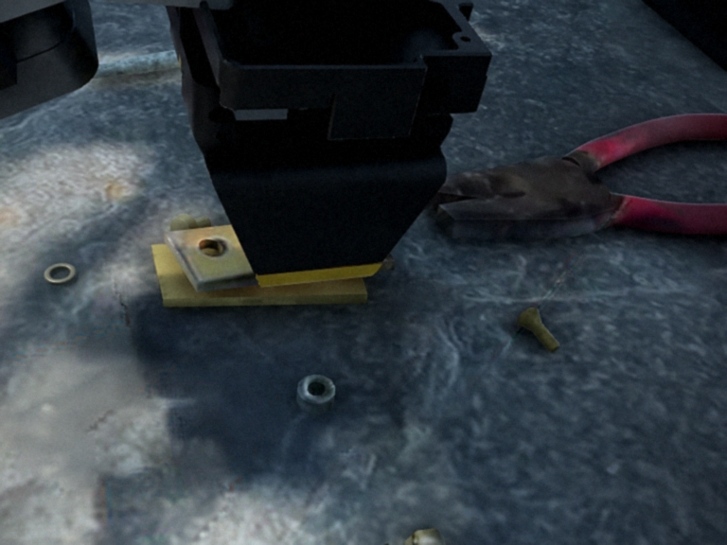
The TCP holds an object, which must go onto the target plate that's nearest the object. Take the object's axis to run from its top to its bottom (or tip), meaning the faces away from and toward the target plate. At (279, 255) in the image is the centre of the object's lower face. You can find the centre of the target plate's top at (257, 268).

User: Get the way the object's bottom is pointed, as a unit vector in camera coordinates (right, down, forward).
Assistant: [-0.11, 0.75, 0.65]

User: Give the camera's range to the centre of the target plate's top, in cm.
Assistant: 25.9 cm

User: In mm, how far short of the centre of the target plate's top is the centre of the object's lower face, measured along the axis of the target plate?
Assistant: 4.4 mm

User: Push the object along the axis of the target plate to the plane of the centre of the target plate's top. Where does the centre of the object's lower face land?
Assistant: (279, 265)

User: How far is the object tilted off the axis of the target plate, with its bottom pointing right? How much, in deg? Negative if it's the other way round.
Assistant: -1

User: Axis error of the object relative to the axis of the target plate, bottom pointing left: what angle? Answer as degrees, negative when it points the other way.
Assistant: 1

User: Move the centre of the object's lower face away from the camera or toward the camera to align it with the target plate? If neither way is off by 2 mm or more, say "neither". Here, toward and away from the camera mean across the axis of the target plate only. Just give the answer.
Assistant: neither

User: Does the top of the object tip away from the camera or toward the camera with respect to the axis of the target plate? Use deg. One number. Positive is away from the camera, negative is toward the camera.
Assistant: 0
